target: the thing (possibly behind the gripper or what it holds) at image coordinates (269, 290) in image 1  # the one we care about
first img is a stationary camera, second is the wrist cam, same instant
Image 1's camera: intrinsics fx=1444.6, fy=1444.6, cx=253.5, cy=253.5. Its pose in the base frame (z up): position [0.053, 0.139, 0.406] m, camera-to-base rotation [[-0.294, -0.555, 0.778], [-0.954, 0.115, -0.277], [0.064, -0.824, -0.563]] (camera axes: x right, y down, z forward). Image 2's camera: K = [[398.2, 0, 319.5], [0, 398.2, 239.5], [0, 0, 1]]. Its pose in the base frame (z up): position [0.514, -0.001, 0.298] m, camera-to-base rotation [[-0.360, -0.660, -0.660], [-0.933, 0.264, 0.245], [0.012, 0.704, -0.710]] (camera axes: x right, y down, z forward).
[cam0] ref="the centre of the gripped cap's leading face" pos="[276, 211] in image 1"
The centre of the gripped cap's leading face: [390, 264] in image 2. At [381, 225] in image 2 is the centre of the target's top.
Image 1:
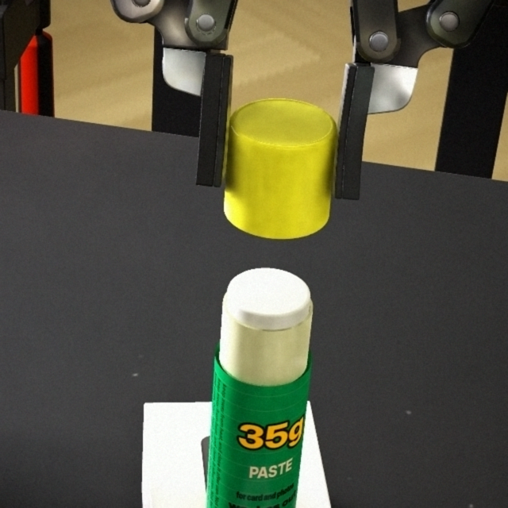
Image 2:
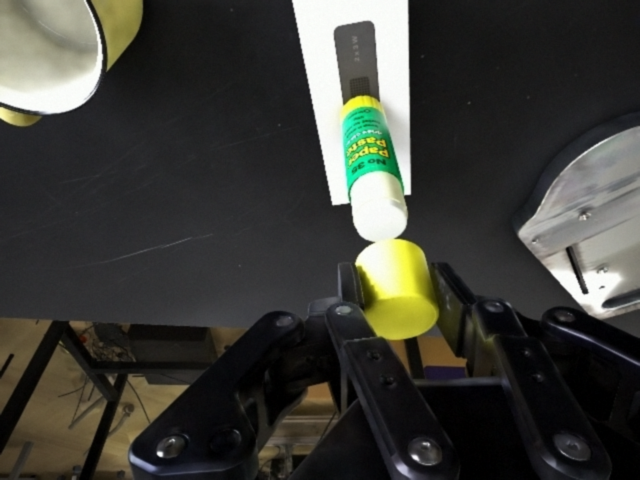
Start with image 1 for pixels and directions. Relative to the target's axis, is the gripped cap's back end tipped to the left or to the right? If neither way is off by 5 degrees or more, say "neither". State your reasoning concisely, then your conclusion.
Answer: Leading end at [276, 211]
20 mm back along its center line: [281, 150]
If it were straight, that would be at [281, 151]
The difference has a component of 0.6 px to the left
At about 3.57 px/mm, that's 0.6 / 3.57 = 0.2 mm
Its back end leans asin(0.2 / 20) = 1° that way, so its leading end points to the right
Answer: neither

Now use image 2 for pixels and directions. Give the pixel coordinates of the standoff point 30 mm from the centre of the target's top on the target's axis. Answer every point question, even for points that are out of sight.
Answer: [390, 271]

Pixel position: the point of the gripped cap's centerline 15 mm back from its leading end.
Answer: [394, 290]

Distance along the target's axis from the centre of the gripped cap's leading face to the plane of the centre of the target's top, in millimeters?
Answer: 27.0 mm

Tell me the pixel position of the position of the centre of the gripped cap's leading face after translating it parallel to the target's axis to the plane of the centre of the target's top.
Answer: [382, 222]

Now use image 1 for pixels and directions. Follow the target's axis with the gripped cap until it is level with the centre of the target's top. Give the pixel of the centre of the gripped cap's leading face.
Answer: [269, 287]
